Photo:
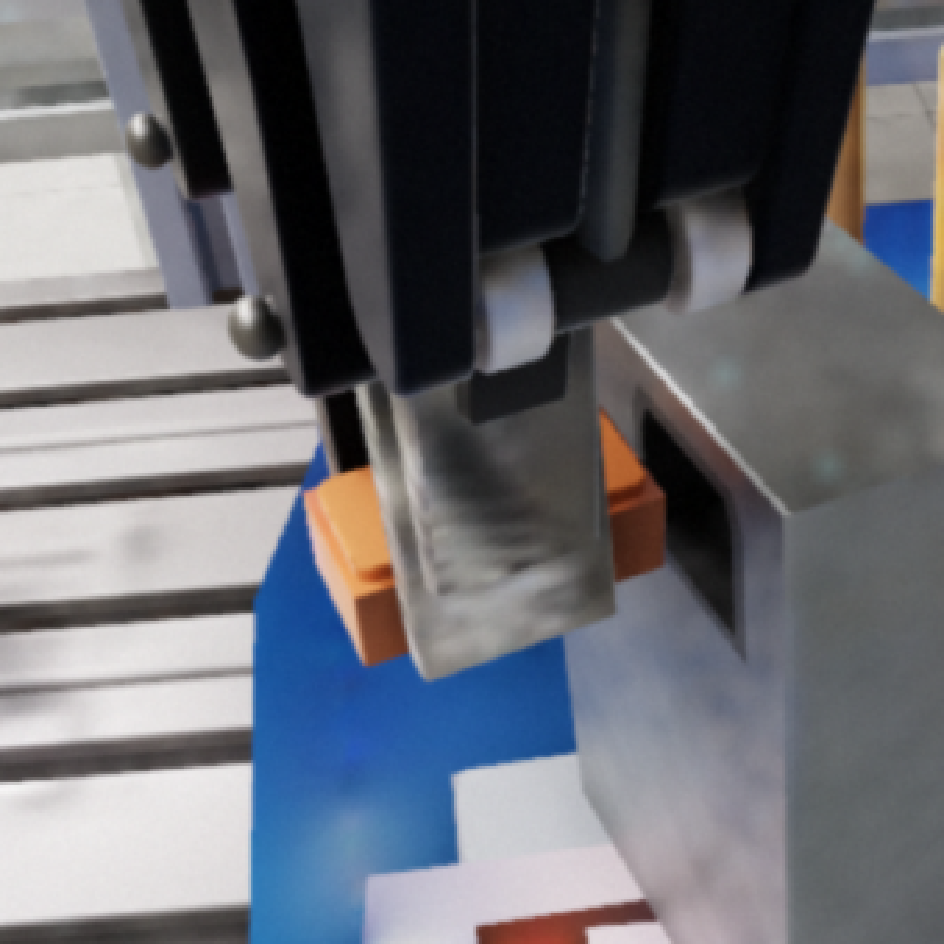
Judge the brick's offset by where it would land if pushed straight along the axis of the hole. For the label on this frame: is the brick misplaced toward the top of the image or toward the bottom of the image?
Top

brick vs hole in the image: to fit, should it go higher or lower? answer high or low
low

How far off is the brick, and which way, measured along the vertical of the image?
6 mm toward the top

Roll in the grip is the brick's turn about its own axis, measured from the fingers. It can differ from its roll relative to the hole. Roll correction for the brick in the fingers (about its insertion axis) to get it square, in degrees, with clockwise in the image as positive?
-7°

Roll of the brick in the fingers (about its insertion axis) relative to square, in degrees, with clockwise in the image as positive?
7°

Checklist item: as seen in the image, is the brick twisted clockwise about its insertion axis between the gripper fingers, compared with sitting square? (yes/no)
Yes

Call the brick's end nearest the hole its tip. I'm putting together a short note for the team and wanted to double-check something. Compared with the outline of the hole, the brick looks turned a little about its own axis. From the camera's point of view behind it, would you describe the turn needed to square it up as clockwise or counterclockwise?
Counterclockwise
